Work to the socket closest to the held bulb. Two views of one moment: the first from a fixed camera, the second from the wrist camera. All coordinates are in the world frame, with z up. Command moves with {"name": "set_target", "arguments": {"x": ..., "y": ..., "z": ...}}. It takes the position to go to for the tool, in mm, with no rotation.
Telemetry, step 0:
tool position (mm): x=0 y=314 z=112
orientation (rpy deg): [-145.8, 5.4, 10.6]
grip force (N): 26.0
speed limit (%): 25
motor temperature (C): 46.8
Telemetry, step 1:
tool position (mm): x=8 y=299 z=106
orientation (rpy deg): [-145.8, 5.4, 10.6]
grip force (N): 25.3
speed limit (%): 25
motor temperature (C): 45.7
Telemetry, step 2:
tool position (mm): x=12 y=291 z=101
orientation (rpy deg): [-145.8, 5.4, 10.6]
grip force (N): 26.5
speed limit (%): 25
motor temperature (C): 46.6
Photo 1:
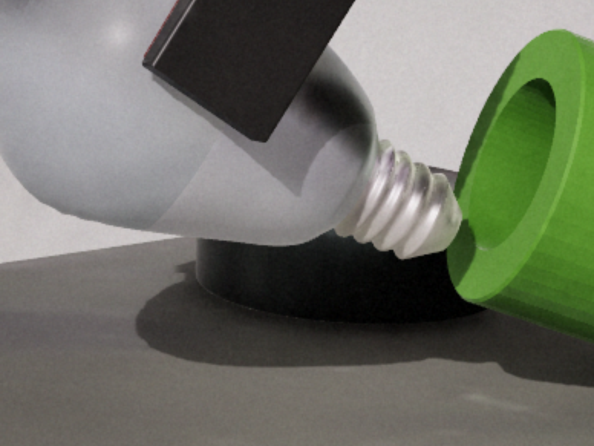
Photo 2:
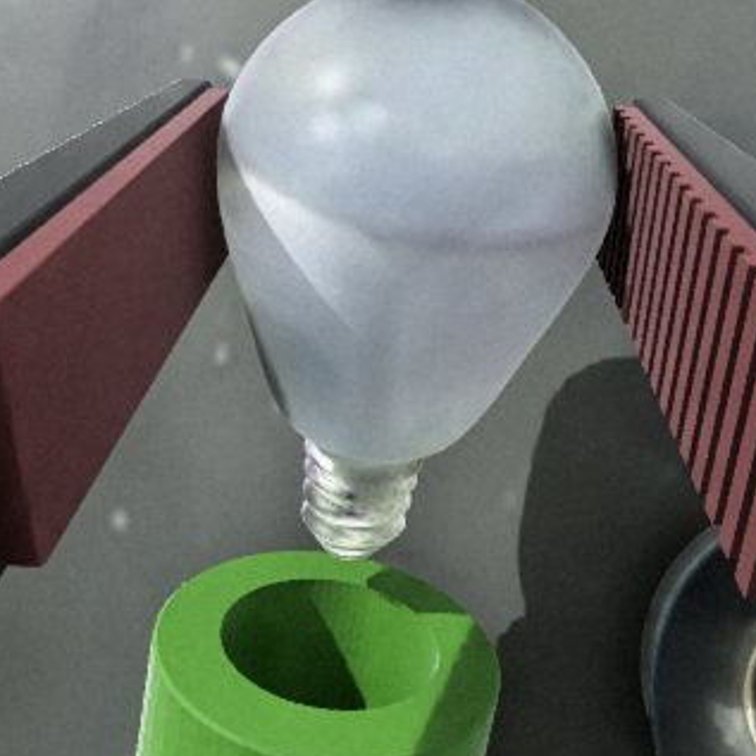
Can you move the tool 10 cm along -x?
{"name": "set_target", "arguments": {"x": -88, "y": 291, "z": 101}}
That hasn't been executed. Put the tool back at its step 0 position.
{"name": "set_target", "arguments": {"x": 0, "y": 314, "z": 112}}
